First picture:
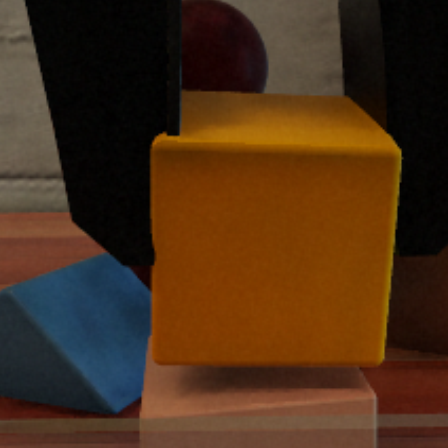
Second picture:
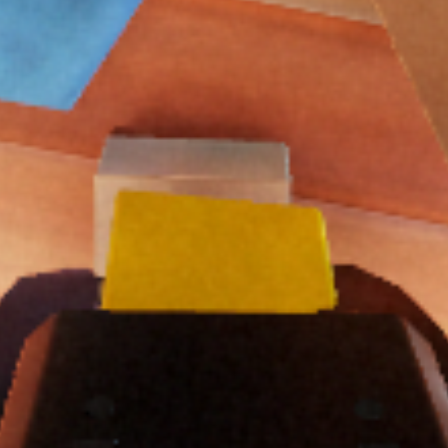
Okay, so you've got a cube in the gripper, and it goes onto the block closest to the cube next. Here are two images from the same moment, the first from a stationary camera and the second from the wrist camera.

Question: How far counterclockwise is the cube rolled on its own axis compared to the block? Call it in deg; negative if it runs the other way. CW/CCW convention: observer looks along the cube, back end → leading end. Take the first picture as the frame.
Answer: -5
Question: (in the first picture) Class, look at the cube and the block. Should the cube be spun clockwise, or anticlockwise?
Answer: anticlockwise
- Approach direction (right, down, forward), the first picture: [0.01, 1.00, 0.09]
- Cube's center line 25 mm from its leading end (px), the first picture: (274, 139)
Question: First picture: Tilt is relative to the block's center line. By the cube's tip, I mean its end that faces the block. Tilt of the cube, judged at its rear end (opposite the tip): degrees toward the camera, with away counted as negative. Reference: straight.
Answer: 11°
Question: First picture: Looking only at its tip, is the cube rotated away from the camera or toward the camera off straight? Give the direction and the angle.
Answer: Away from the camera, 11°
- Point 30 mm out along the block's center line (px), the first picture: (246, 141)
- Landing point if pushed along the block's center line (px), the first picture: (267, 354)
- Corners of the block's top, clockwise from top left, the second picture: (93, 173), (292, 180), (283, 360), (91, 353)
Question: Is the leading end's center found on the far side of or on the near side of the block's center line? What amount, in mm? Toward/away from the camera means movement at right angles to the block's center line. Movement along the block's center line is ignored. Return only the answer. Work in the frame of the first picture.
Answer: Far side, 2 mm
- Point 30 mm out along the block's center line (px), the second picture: (180, 399)
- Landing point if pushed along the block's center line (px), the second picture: (208, 256)
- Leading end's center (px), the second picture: (207, 277)
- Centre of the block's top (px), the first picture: (250, 361)
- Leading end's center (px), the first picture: (267, 313)
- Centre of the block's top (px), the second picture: (190, 268)
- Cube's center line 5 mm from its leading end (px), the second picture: (207, 303)
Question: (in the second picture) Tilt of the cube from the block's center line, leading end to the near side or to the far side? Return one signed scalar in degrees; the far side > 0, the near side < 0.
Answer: -11
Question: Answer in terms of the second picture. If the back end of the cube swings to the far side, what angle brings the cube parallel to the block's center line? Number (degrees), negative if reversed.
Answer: -11
